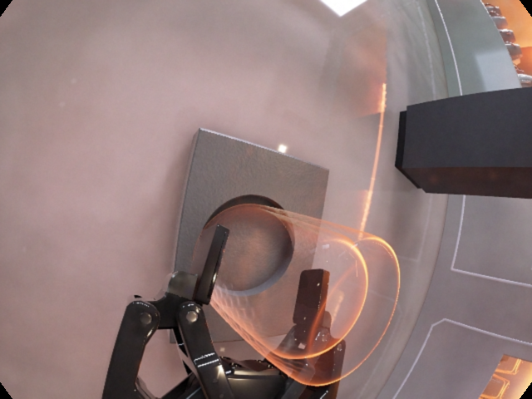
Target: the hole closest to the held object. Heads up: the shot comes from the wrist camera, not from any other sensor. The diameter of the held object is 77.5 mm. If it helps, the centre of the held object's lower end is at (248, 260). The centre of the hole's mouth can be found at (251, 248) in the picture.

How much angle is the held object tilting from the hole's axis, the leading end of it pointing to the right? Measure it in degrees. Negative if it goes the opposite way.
-1
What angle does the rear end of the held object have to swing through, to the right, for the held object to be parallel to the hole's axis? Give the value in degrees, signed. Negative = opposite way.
-1
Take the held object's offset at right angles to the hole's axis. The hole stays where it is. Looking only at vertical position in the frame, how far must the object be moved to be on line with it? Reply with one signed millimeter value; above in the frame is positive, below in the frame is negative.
+4.3 mm
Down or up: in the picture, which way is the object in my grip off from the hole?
down
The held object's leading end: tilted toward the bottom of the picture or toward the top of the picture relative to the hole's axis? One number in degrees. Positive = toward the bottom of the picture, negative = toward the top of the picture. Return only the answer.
2
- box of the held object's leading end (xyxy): [192, 203, 294, 310]
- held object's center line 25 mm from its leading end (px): (266, 270)
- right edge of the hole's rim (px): (294, 241)
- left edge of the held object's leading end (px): (192, 267)
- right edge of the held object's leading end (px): (294, 252)
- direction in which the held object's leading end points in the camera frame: [-0.49, -0.01, 0.87]
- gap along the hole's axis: 13.2 mm
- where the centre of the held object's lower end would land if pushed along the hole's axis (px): (241, 254)
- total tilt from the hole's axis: 2°
